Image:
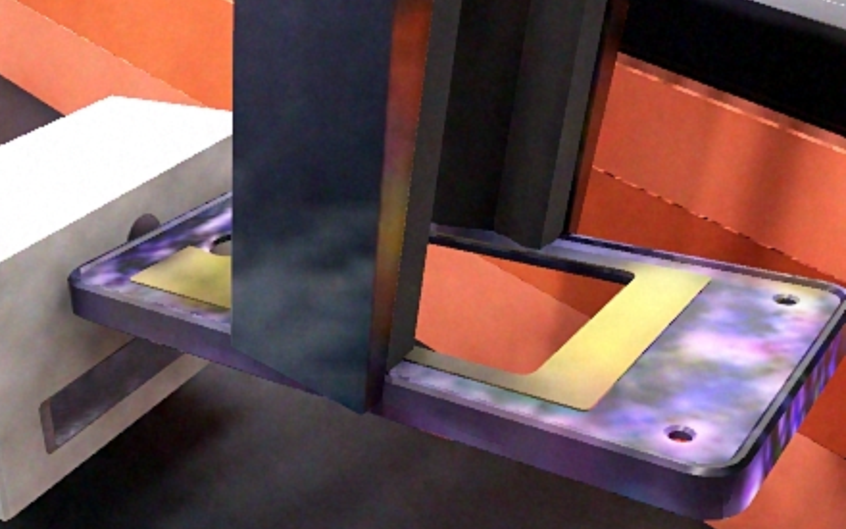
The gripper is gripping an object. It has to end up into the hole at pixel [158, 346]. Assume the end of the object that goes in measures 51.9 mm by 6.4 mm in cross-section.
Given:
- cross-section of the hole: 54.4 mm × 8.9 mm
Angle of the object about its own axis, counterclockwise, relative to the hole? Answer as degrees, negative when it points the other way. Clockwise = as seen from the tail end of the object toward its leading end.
-1
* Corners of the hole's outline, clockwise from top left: [48, 400], [244, 262], [248, 303], [56, 447]
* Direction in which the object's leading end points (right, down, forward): [-0.76, -0.13, 0.64]
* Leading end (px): [167, 237]
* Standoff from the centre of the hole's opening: 1.7 mm
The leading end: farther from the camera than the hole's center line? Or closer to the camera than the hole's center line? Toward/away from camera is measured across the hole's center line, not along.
Closer
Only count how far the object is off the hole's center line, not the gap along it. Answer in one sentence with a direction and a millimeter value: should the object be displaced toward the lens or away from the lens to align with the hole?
It should be displaced 7.7 mm away from the lens.
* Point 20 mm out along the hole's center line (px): [250, 373]
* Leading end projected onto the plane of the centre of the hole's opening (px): [159, 236]
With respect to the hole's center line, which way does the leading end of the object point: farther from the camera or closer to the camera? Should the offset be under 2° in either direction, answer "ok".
Farther
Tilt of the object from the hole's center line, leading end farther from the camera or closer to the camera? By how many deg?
Farther, 4°
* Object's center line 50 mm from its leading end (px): [415, 298]
